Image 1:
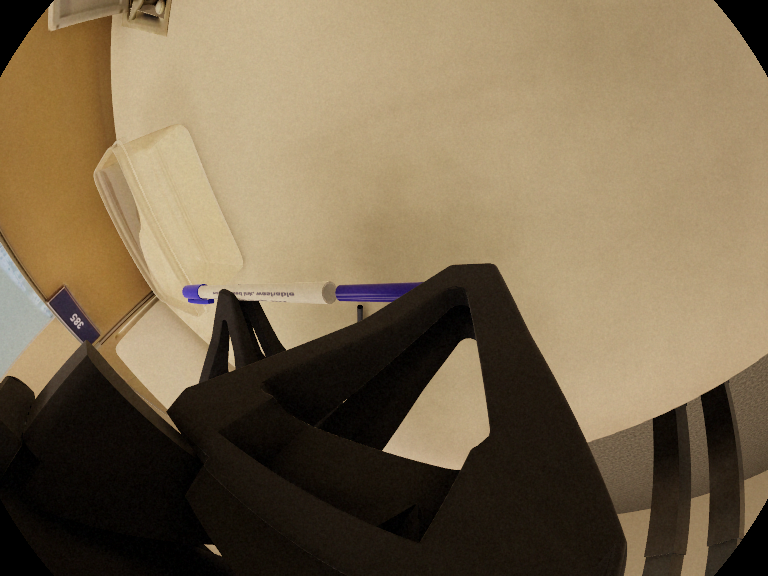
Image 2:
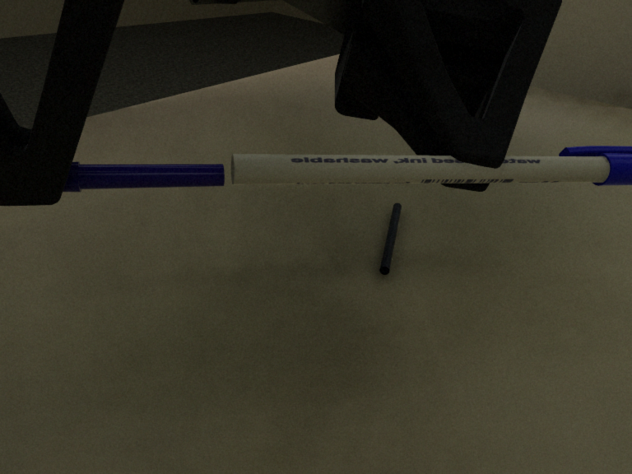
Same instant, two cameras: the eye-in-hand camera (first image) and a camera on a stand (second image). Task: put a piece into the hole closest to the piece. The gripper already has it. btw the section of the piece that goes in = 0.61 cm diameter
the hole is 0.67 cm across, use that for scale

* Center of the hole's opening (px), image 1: [329, 292]
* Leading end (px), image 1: [340, 293]
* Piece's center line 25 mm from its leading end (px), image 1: [400, 292]
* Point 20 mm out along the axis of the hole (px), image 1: [375, 292]
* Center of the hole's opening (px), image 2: [232, 169]
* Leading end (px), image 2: [223, 175]
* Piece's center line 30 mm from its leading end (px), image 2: [106, 176]
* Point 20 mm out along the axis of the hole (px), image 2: [155, 169]
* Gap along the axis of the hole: 2.2 mm
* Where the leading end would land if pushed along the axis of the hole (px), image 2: [231, 175]
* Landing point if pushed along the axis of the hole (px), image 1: [336, 292]
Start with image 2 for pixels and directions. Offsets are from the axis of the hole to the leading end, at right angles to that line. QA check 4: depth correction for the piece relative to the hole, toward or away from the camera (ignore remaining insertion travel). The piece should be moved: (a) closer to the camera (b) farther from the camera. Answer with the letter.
a
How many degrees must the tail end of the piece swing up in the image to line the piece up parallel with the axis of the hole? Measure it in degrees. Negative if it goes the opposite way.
1
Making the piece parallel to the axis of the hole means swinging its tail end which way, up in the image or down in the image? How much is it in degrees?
Up, 1°
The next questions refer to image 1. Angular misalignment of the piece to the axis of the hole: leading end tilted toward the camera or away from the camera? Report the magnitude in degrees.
0°
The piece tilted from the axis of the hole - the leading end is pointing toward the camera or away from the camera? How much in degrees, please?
0°
